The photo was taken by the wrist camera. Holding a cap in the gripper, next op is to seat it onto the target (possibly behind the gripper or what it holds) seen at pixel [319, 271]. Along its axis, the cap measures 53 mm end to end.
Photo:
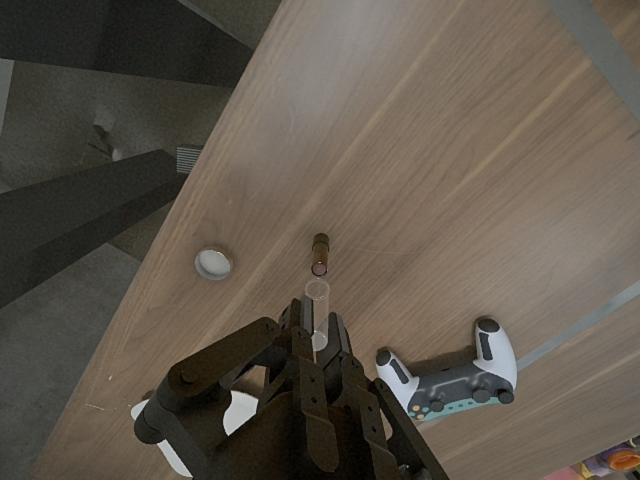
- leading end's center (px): [317, 288]
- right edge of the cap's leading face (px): [329, 289]
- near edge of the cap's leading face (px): [318, 278]
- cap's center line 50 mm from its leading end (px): [313, 338]
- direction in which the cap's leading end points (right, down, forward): [0.04, -0.45, 0.89]
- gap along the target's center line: 33.8 mm
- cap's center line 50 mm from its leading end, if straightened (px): [314, 337]
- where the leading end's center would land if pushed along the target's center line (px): [319, 264]

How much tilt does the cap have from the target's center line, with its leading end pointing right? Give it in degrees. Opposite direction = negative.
0

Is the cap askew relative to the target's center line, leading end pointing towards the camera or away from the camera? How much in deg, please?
0°

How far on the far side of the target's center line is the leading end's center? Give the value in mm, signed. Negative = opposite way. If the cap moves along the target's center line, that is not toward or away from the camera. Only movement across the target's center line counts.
-7.0

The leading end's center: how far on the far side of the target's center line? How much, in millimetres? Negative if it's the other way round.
-7.0
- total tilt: 0°
